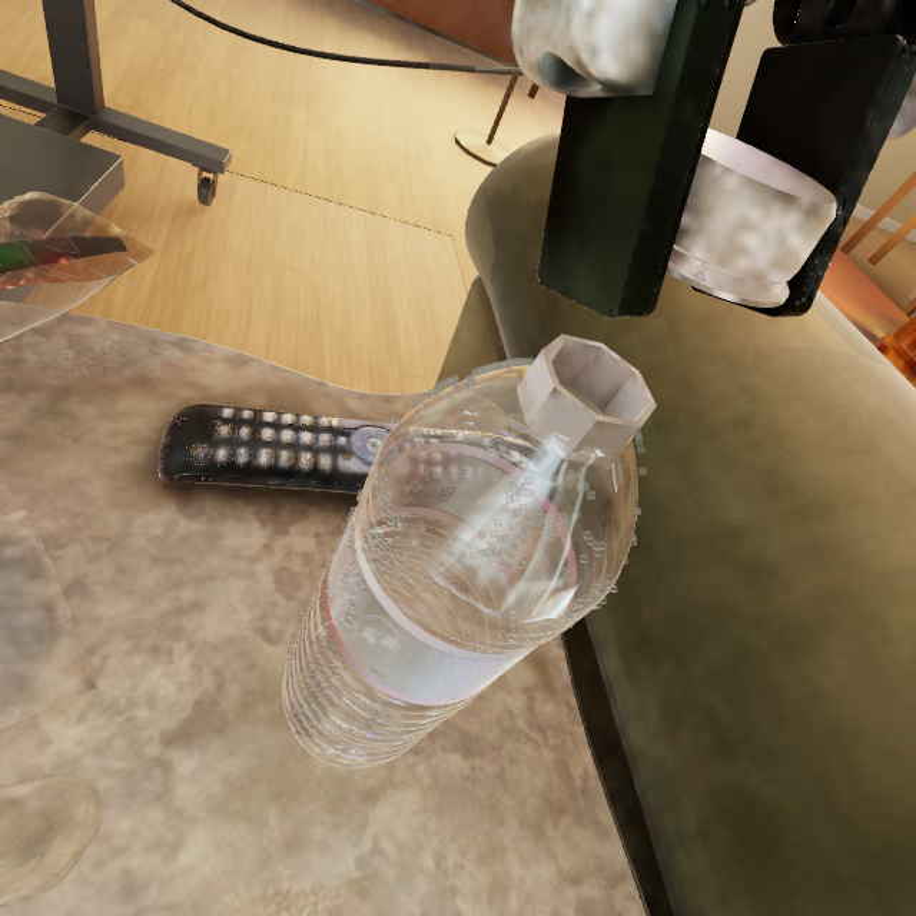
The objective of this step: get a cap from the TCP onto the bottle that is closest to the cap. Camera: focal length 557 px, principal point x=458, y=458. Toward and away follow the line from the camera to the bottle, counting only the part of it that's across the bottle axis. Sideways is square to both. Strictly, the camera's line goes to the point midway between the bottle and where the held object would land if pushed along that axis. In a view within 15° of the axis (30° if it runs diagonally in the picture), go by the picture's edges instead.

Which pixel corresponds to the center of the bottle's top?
x=599, y=378

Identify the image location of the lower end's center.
x=694, y=253

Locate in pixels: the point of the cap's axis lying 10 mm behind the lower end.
x=734, y=189

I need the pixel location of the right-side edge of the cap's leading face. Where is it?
x=785, y=300

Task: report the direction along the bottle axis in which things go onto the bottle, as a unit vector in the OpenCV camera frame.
[-0.36, 0.61, 0.70]

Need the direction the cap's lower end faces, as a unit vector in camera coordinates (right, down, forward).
[-0.29, 0.68, 0.67]

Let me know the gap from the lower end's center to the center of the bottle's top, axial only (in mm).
27.1

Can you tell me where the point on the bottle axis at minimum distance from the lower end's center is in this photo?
x=693, y=254

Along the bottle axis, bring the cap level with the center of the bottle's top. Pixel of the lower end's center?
x=600, y=376

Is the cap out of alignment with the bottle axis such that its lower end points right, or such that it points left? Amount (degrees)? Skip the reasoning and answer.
6 degrees right

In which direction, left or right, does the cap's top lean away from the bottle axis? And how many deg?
6 degrees left

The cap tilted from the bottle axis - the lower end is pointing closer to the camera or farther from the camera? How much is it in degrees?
1 degree closer
